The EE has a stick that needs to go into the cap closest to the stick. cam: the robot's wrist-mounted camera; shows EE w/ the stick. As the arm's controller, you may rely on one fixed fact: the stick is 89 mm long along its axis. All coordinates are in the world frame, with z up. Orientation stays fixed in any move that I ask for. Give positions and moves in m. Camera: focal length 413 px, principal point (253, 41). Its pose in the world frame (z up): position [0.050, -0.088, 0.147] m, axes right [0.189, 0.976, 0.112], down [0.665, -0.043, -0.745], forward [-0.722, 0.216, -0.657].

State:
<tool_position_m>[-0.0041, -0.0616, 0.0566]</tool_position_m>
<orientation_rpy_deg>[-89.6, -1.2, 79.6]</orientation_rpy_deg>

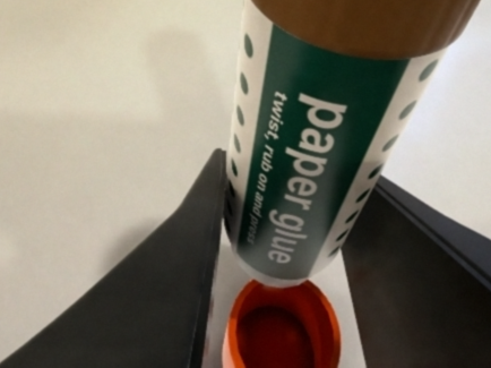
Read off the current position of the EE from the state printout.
[-0.0041, -0.0616, 0.0566]

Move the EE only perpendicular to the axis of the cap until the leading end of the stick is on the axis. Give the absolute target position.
[0.0110, -0.0600, 0.0566]

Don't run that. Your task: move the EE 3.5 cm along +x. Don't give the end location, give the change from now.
[0.0350, 0.0000, 0.0000]
